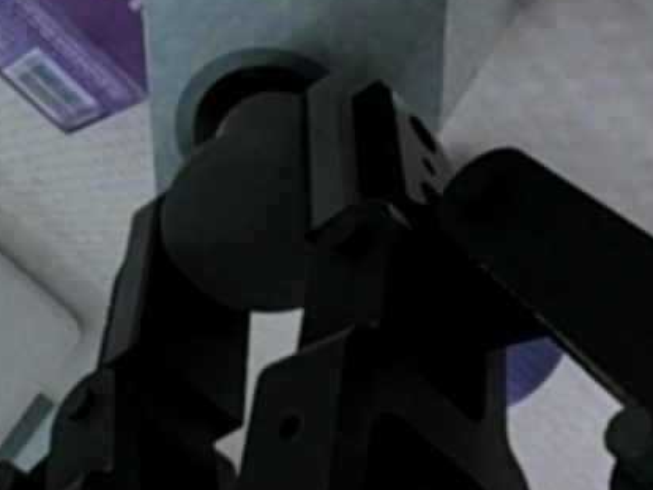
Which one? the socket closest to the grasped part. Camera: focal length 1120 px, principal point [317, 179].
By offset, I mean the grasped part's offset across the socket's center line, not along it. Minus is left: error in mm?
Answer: 2.4 mm
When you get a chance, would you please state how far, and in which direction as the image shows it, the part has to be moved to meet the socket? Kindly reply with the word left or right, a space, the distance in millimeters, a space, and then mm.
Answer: left 2.4 mm
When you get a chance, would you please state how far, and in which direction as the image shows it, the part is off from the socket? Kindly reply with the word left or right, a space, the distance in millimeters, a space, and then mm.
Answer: right 2.4 mm
